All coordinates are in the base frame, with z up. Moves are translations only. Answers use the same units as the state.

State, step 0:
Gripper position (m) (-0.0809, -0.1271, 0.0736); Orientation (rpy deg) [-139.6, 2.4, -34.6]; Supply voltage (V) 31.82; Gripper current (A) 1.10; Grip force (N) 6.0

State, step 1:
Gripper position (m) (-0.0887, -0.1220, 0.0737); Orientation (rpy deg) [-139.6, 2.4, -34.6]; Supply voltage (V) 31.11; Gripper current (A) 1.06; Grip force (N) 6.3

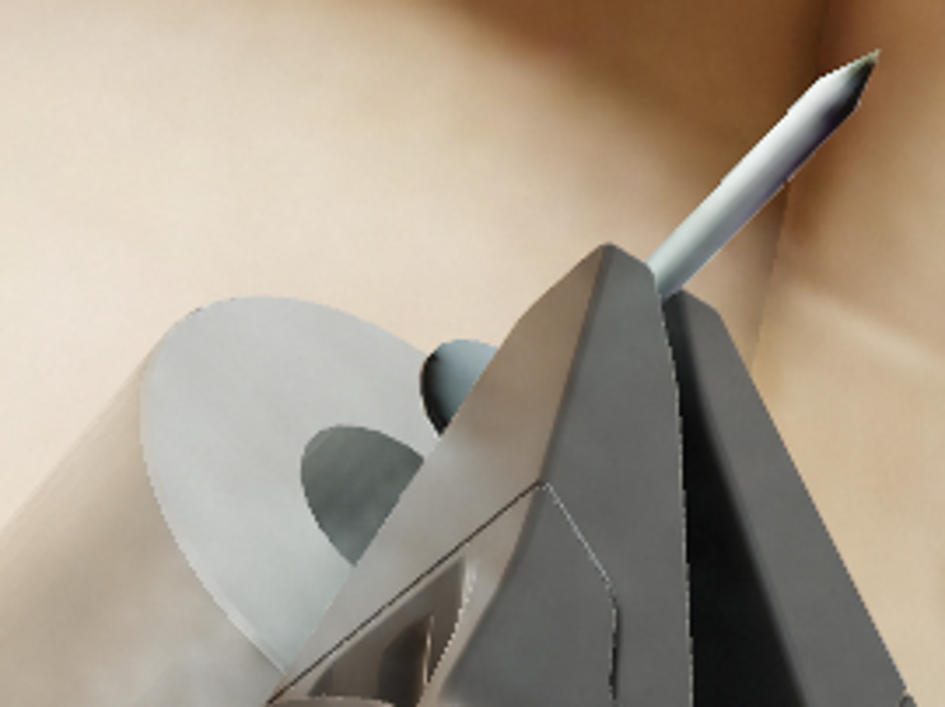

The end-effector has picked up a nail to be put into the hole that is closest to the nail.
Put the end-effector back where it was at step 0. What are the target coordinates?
(-0.0809, -0.1271, 0.0736)
